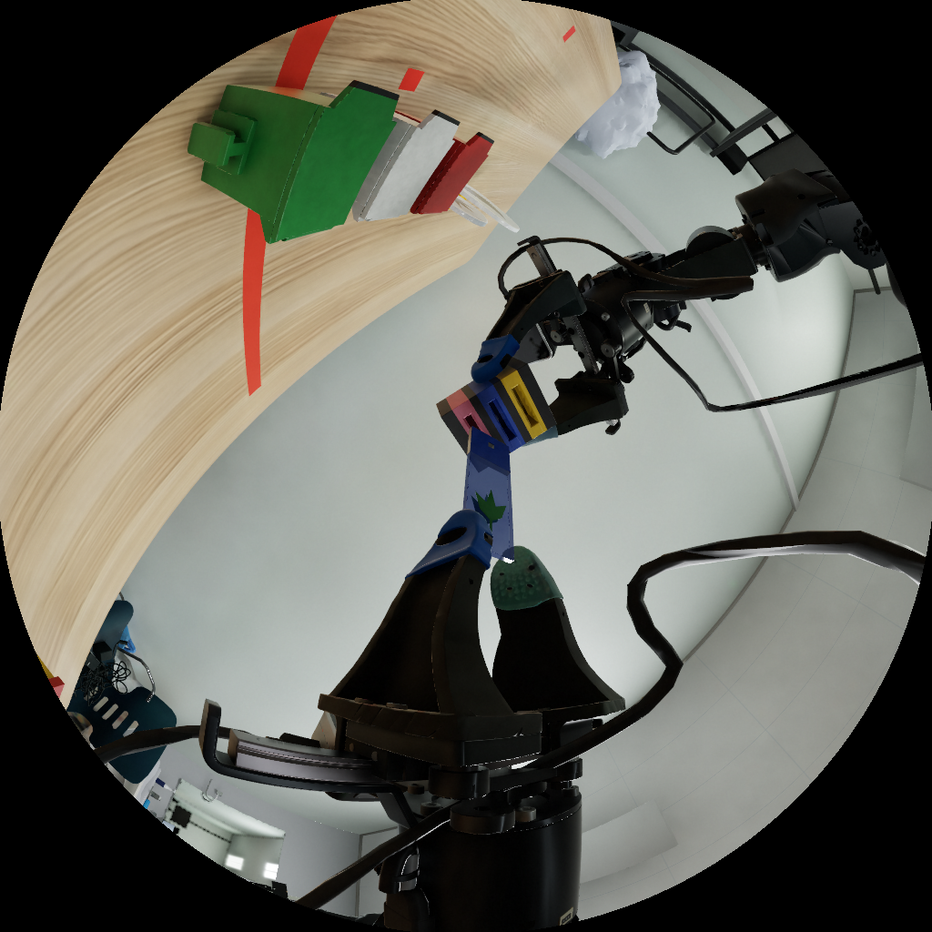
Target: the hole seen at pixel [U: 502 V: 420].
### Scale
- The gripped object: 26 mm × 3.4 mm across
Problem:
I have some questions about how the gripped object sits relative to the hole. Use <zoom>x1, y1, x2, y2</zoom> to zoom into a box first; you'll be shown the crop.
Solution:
<zoom>370, 350, 580, 560</zoom>
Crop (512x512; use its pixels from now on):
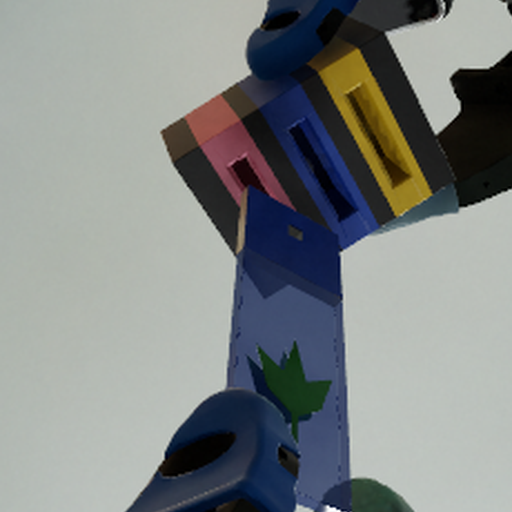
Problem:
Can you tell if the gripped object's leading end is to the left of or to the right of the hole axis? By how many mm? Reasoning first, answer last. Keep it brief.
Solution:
Leading end at (291, 214), hole at (322, 170)
Gap along the axis ≈ 5.5 mm
Pushed straight in, it lands at (285, 206)
Its miss has a component of 36.0 px to the left
Scale that way ≈ 4.01 px/mm
Offset = 36.0 / 4.01 = 9.0 mm
Answer: Left, 9.0 mm
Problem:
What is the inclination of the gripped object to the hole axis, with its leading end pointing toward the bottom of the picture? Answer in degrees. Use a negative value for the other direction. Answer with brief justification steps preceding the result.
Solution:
Leading end at (291, 214)
50 mm back along its center line: (289, 378)
If it were straight, that would be at (361, 319)
The difference has a component of 62.2 px toward the bottom of the picture
At about 4.6 px/mm, that's 62.2 / 4.6 = 13.5 mm
Its rear end leans asin(13.5 / 50) = 16° that way, so its leading end points toward the top of the picture
Answer: -16
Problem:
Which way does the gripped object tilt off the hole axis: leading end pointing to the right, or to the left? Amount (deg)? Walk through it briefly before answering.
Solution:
Leading end at (291, 214)
50 mm back along its center line: (289, 378)
If it were straight, that would be at (361, 319)
The difference has a component of 62.9 px to the left
At about 5.22 px/mm, that's 62.9 / 5.22 = 12.0 mm
Its rear end leans asin(12.0 / 50) = 14° that way, so its leading end points to the right
Answer: Right, 14 deg
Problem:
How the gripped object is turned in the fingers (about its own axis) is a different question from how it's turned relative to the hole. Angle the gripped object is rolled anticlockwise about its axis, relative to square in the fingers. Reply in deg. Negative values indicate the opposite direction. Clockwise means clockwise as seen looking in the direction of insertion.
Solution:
14
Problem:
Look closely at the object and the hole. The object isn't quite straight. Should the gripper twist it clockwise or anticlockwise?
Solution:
clockwise
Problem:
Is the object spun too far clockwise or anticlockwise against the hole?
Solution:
anticlockwise
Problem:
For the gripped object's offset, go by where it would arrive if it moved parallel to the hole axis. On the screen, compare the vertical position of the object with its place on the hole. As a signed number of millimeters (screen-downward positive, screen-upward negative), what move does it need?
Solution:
-8.5 mm
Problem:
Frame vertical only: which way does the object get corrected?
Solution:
Toward the top
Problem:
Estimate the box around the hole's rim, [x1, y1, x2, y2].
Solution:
[288, 122, 355, 215]
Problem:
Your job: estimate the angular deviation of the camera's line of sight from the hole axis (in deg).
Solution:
26 deg
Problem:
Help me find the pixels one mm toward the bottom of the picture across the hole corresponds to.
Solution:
3.9
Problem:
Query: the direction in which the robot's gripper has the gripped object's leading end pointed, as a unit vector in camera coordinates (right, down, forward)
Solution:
[0.06, -0.68, 0.73]
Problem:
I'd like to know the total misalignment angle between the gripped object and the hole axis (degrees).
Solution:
21 deg
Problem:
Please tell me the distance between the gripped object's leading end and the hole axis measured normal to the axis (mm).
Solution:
12.3 mm
